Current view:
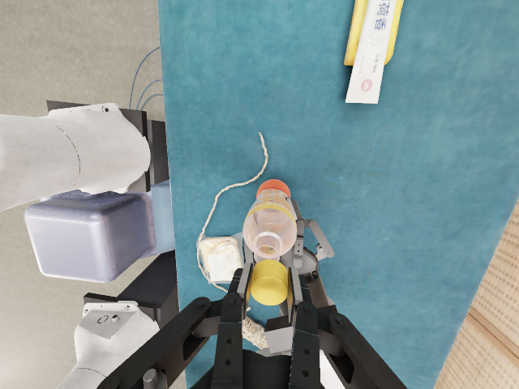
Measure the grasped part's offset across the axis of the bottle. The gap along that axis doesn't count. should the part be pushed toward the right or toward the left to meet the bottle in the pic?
toward the left
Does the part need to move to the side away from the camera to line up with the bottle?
No
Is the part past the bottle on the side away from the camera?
Yes
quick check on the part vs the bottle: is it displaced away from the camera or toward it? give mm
away from the camera, 4 mm
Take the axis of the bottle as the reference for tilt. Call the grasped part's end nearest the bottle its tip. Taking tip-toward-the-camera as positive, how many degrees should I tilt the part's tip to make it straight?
-5 degrees
